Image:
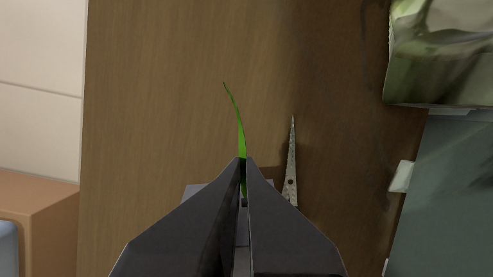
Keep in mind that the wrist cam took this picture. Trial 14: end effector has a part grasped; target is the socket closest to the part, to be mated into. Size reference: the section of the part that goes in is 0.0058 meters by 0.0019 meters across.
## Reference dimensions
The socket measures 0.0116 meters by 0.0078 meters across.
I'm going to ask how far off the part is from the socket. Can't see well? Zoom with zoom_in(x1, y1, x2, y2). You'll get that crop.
zoom_in(180, 150, 280, 250)
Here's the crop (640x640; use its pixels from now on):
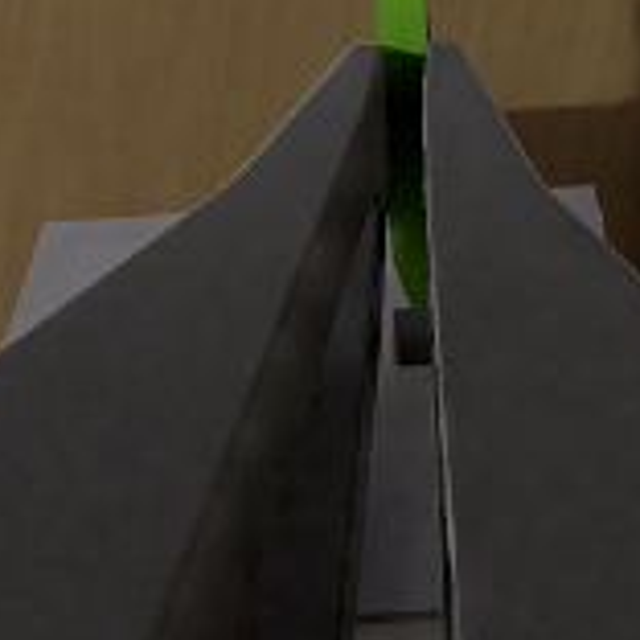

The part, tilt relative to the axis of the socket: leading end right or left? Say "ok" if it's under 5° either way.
ok

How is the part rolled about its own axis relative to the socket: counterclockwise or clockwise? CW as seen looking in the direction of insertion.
Clockwise

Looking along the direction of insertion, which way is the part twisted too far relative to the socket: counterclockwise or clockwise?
clockwise

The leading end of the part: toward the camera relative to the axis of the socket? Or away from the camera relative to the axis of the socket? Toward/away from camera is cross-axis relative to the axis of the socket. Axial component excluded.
Away

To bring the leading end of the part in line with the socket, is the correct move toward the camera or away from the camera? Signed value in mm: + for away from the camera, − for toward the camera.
-3.1

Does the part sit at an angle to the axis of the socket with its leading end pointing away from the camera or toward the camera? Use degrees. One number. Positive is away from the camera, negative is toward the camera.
1

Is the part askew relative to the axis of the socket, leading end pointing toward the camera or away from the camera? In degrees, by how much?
Away, 1°

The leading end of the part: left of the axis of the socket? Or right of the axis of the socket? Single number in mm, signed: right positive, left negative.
-2.2

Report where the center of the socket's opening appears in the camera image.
x=444, y=334

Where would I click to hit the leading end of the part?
x=421, y=300

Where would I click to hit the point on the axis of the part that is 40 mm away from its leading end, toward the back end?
x=394, y=15

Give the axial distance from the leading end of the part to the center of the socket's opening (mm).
2.1 mm

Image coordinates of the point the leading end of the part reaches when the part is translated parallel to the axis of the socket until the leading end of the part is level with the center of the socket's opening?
x=422, y=313

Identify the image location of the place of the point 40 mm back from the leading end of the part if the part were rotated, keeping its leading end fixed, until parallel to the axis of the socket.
x=390, y=11
